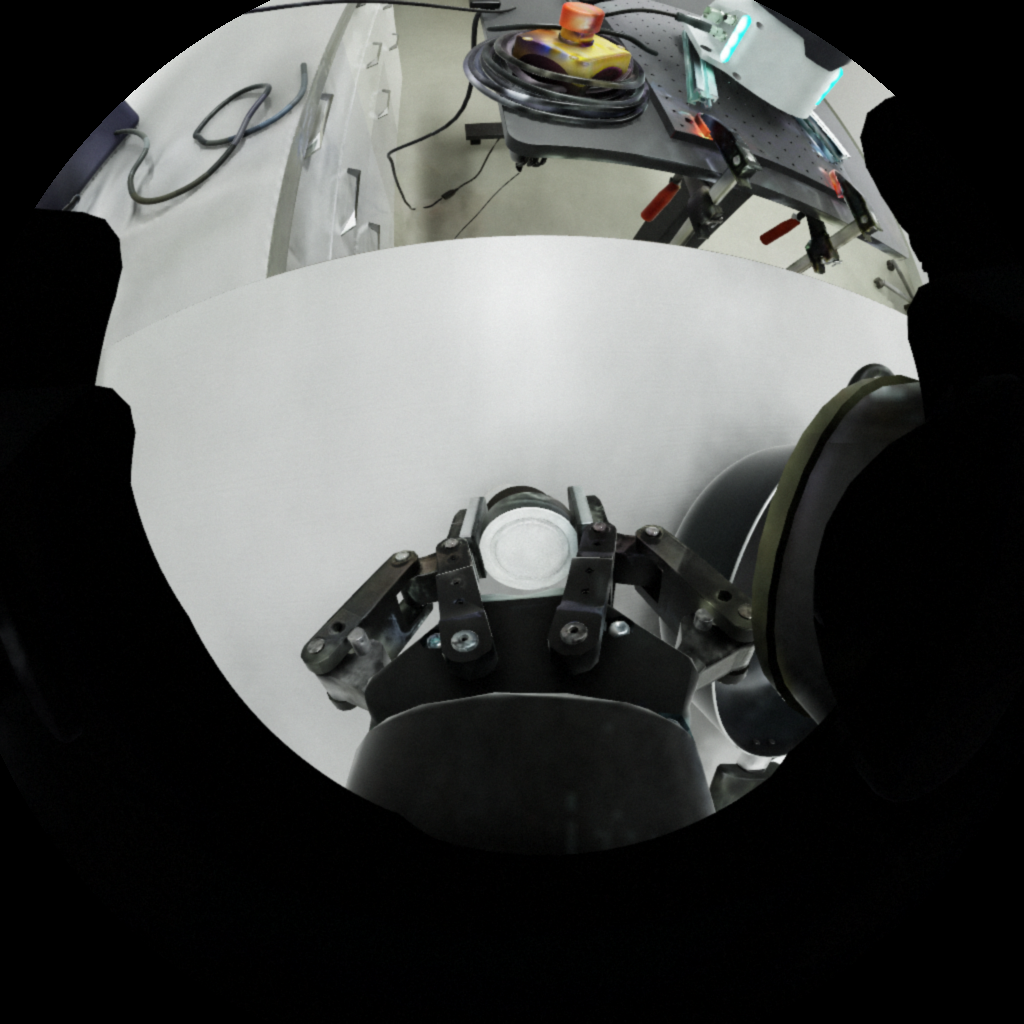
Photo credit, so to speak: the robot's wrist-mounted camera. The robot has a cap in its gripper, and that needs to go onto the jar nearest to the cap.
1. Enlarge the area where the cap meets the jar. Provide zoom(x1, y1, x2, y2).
zoom(430, 430, 600, 600)
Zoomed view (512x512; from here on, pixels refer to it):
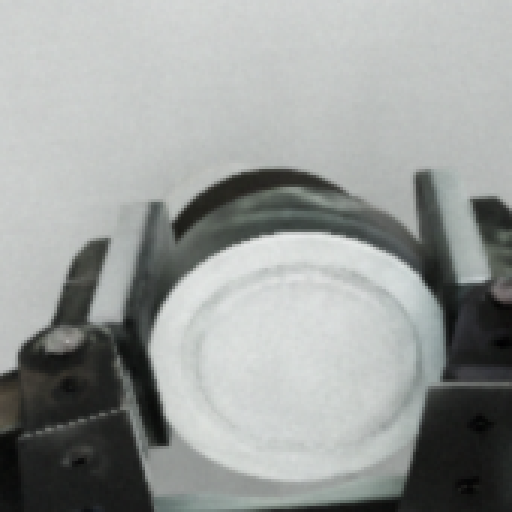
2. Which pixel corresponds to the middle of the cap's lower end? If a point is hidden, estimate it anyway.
(297, 314)
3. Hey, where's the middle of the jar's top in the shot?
(274, 291)
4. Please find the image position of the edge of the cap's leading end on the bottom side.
(294, 425)
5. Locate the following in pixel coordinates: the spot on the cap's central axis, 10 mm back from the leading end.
(299, 355)
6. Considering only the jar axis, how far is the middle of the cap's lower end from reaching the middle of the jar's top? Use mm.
Hard to tell from nearly end-on: probably 22 to 42 mm. A side view would settle it.
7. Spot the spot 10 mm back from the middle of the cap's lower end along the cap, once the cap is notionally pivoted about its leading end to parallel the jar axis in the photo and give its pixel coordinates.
(307, 324)
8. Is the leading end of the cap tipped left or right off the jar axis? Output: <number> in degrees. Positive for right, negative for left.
5
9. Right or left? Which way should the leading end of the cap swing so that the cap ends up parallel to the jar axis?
Left
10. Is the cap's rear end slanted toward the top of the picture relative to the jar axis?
No
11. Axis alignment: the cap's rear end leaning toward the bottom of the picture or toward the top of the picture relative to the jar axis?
Down
